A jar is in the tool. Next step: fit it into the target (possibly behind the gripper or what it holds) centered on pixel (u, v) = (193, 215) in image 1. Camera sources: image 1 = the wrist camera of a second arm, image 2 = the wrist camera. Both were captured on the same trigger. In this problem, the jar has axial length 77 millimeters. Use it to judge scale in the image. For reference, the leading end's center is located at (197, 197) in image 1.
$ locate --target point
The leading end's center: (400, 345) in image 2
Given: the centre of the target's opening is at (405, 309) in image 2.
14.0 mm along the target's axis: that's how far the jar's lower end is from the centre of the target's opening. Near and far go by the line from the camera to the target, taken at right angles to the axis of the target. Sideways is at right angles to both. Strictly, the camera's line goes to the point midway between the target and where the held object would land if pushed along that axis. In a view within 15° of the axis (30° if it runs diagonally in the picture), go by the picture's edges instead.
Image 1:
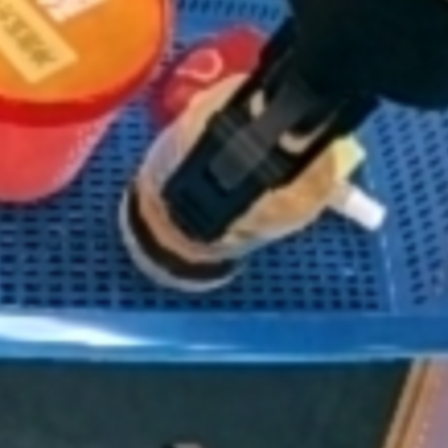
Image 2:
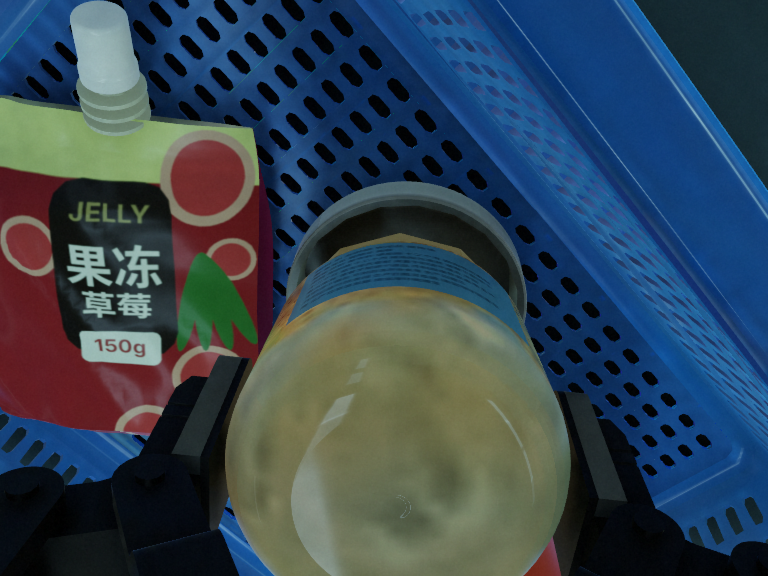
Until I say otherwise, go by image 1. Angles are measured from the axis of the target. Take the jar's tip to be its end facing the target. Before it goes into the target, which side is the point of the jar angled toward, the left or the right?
It's angled toward the left.
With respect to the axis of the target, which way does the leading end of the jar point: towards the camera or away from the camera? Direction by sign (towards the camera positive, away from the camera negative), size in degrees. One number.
-2
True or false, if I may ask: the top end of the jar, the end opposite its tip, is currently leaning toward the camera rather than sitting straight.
True
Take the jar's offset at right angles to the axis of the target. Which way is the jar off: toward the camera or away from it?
Away from the camera, 1.2 mm.
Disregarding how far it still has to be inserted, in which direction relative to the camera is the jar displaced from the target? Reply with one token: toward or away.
away
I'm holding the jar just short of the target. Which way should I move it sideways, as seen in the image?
Right.
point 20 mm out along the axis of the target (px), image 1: (205, 197)
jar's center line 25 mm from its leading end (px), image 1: (221, 181)
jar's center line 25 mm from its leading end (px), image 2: (399, 383)
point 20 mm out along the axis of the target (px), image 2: (403, 347)
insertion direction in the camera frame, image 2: [0.06, -0.48, 0.88]
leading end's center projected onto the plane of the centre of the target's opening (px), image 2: (401, 318)
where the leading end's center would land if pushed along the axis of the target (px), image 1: (189, 210)
